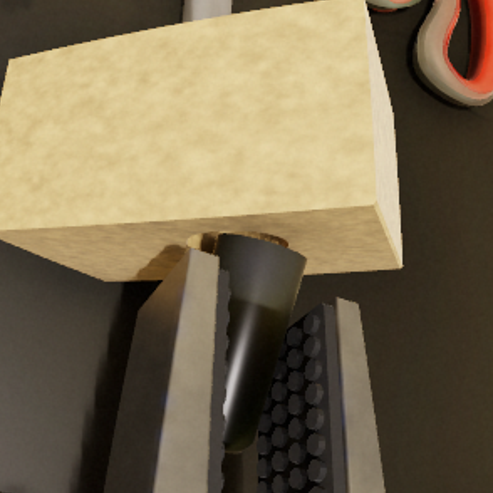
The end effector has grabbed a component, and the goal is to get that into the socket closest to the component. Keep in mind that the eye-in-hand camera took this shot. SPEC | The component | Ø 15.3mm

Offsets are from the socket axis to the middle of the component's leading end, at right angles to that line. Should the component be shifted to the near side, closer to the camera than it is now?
No
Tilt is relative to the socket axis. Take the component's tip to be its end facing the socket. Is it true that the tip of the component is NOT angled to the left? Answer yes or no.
yes
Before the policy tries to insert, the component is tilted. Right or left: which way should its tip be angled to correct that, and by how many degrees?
Left, 14 degrees
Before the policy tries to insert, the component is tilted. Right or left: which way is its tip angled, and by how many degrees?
Right, 14 degrees
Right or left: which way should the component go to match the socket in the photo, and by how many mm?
Left, 4.3 mm
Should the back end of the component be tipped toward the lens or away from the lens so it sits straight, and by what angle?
Toward the lens, 4°
